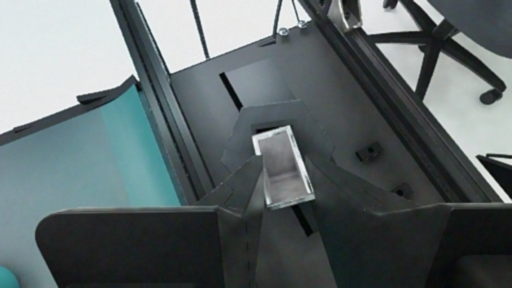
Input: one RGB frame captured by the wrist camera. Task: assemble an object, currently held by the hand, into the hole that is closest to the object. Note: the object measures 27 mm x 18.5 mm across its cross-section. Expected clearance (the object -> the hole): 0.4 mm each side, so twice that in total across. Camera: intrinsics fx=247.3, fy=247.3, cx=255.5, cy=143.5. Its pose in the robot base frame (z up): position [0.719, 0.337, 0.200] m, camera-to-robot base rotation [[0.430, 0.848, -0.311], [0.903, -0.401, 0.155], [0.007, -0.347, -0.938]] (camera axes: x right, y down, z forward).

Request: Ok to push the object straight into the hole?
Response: No. Turn the object 9° clockwise, as seen from its tail end. Then push it straight in.

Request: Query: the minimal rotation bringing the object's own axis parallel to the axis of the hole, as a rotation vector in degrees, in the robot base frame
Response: [0, 0, 0]

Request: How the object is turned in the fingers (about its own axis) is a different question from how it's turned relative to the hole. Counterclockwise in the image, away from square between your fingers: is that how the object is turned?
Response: Yes

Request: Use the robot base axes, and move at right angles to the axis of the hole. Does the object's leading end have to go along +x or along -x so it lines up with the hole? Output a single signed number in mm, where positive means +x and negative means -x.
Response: -0.2

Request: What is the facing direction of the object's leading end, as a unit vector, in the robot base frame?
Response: [-0.42, 0.24, -0.87]

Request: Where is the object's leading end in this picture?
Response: [277, 156]

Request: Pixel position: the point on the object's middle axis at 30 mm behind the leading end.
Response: [282, 172]

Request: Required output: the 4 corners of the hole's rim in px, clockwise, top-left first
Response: [255, 129], [293, 124], [299, 177], [262, 182]

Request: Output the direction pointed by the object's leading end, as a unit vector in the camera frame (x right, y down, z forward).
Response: [0.03, -0.15, 0.99]

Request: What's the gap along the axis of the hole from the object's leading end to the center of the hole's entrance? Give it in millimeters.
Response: Unclear when looking along the axis: probably 0 to 11 mm. A look from the side would settle it.

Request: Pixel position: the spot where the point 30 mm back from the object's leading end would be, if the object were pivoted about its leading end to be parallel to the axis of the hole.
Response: [282, 173]
